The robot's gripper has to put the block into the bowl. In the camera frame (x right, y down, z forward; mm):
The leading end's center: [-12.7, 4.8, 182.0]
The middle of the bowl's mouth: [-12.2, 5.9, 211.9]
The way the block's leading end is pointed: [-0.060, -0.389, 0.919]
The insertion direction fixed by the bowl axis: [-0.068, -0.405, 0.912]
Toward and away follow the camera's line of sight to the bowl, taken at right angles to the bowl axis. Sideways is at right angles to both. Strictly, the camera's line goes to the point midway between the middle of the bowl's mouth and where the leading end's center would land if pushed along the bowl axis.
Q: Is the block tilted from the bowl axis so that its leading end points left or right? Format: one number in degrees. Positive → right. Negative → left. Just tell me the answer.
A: 0.5

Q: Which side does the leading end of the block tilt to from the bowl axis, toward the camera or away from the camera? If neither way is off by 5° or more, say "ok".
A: ok

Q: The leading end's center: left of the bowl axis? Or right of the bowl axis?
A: left

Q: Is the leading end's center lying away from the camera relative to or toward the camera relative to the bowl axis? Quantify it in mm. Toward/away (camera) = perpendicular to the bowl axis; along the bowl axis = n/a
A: toward, 13.2 mm
